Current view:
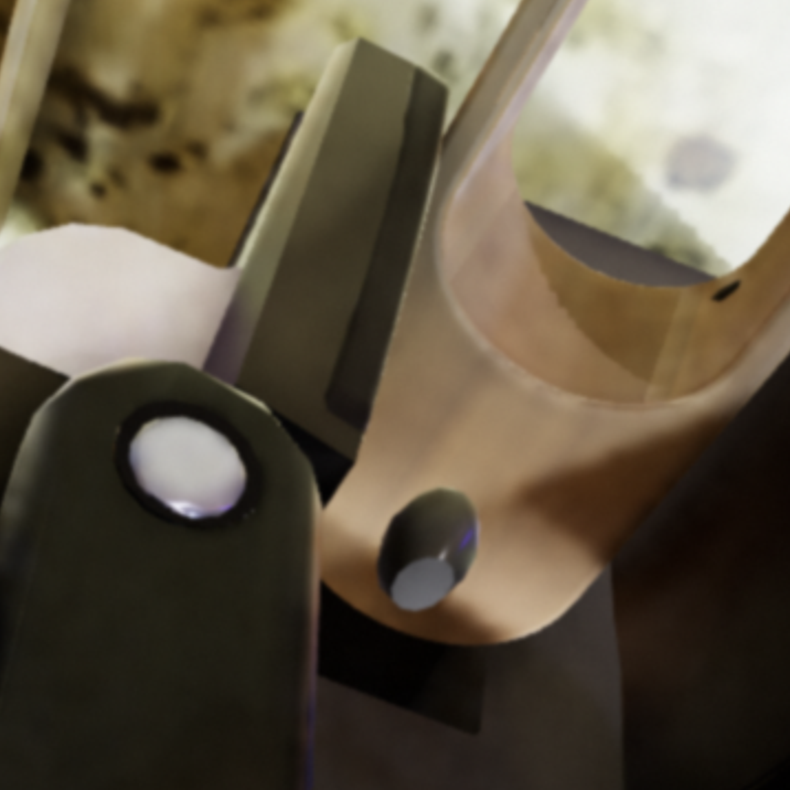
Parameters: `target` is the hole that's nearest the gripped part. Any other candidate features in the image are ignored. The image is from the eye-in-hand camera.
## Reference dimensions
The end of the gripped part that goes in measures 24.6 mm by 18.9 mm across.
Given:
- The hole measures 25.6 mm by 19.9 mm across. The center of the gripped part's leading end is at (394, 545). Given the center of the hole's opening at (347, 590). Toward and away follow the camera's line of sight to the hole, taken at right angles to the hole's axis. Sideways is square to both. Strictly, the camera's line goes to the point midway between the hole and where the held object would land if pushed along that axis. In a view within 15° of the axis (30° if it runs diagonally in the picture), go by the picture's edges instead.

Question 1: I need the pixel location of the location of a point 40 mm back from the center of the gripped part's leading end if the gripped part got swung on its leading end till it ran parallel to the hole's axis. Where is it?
(617, 139)
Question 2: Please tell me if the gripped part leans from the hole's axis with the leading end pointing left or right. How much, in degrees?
left, 4°
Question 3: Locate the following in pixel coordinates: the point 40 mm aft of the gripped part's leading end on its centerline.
(660, 160)
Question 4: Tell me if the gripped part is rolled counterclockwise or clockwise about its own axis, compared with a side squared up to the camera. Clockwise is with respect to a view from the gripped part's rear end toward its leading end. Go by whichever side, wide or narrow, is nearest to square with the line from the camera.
counterclockwise
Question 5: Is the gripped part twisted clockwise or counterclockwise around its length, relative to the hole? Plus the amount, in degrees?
clockwise, 12°
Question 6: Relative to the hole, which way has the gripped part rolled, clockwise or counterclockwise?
clockwise
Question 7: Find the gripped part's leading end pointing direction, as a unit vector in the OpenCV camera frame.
[-0.38, 0.70, 0.61]
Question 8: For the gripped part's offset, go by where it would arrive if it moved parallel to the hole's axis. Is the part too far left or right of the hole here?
right
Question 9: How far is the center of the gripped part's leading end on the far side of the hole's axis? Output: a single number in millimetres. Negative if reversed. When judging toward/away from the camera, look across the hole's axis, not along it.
+3
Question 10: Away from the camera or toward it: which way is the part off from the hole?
away
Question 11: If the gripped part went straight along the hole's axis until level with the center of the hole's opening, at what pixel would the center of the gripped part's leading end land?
(376, 579)
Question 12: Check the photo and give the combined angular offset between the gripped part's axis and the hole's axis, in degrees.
4°
